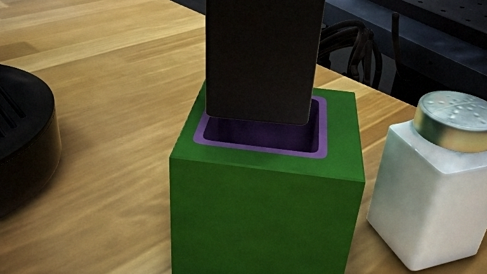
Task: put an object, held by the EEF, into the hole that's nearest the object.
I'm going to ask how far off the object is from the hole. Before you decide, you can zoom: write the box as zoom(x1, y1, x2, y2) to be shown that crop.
zoom(170, 0, 390, 220)
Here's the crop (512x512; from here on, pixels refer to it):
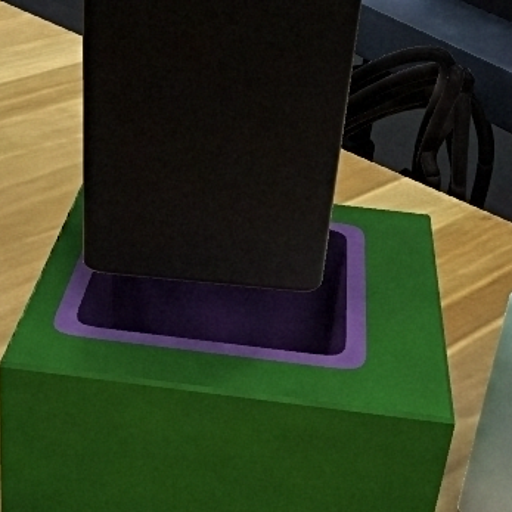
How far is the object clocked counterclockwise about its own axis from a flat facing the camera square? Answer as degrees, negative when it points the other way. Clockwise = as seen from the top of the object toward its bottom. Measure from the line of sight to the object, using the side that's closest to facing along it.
-2
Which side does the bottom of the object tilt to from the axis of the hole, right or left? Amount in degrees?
Right, 1 deg
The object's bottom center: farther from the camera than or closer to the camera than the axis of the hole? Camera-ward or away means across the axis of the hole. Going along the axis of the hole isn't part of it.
Farther
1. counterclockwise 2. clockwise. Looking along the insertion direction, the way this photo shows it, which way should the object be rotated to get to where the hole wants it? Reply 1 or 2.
2
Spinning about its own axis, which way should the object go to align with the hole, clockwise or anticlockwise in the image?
It should go clockwise.
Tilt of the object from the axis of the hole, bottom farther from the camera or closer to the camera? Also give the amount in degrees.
Farther, 4 deg
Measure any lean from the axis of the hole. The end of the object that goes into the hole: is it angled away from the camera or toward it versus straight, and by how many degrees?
Away from the camera, 4°
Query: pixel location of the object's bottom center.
(209, 226)
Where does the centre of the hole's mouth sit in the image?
(220, 274)
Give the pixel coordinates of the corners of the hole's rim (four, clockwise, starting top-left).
(118, 205), (347, 231), (346, 358), (72, 324)
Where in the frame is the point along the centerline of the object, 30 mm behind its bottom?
(222, 47)
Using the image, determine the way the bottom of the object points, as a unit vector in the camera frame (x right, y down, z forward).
[-0.04, 0.81, 0.58]
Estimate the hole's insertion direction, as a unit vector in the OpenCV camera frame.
[-0.06, 0.84, 0.53]
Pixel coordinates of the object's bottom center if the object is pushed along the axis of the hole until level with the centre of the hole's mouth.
(205, 270)
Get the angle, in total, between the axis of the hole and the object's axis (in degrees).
4 deg
